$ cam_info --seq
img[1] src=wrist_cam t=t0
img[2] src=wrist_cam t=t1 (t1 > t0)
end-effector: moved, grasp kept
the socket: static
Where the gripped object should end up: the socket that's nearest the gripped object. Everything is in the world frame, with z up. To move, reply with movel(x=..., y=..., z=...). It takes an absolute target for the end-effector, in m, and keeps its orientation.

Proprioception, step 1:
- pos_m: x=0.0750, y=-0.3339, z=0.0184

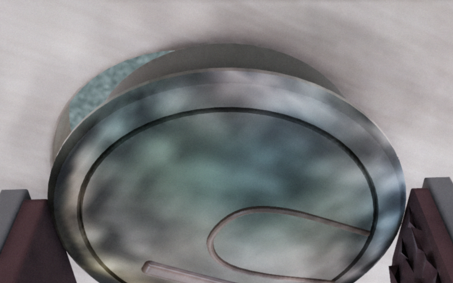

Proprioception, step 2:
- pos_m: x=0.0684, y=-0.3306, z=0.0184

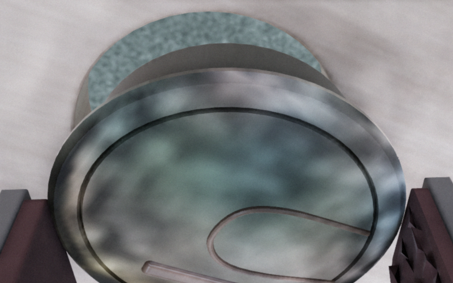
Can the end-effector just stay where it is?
movel(x=0.0684, y=-0.3306, z=0.0184)
